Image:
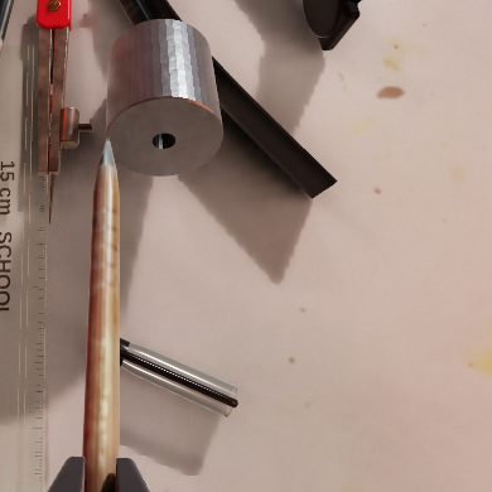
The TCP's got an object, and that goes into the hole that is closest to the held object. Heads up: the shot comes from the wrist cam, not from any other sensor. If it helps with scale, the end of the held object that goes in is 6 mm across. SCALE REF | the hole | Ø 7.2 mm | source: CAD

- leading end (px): (107, 137)
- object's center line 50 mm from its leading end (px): (103, 297)
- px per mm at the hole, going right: 3.3
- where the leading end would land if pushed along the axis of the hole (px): (107, 129)

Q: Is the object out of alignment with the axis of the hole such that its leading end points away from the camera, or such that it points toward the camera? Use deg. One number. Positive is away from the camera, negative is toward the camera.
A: -2

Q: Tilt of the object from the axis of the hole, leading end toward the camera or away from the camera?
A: toward
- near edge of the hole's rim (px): (164, 132)

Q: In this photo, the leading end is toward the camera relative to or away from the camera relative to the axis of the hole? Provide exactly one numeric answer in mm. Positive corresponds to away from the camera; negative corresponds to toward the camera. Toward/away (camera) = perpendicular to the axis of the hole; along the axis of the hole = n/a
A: -5.8

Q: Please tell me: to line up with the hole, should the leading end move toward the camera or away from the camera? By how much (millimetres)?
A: away, 5.8 mm
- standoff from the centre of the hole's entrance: 3.4 mm
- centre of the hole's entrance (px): (163, 141)
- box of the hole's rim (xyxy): [152, 133, 175, 148]
